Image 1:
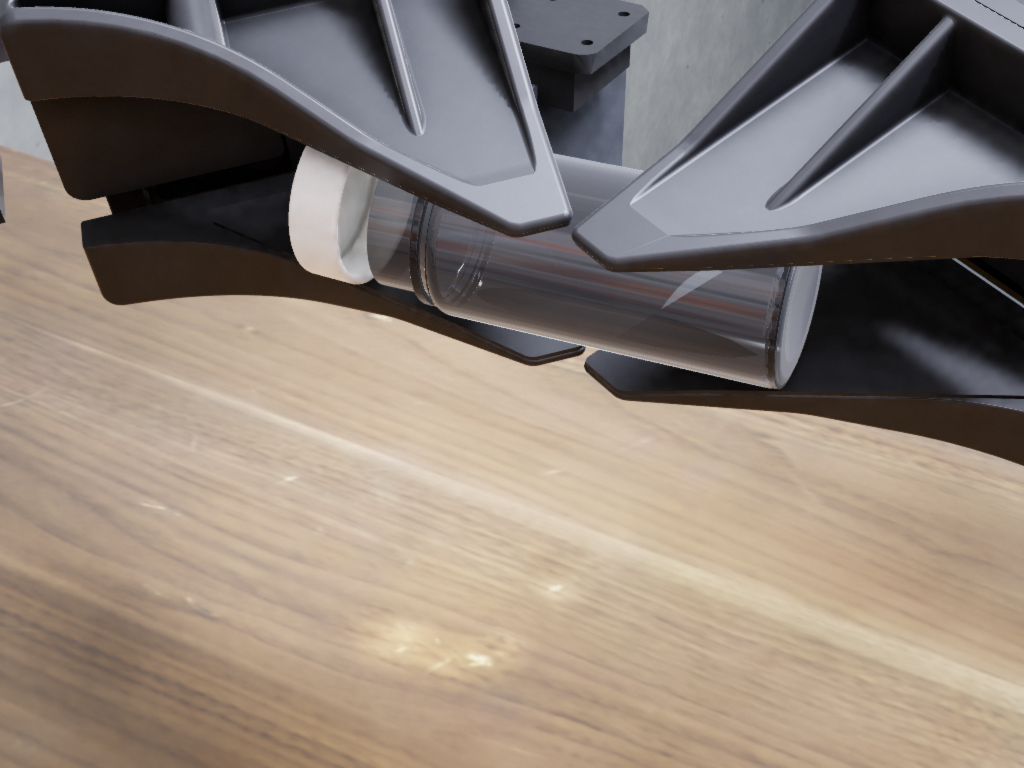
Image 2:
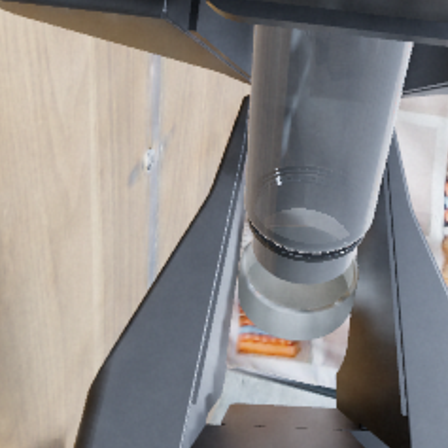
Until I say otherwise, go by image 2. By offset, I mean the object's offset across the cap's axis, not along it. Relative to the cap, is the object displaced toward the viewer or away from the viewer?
Away from the viewer

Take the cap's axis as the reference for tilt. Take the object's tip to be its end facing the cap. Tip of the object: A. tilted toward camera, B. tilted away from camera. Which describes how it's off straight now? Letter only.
B

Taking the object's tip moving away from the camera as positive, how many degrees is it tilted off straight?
3°

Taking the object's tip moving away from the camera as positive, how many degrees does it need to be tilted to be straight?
-3°
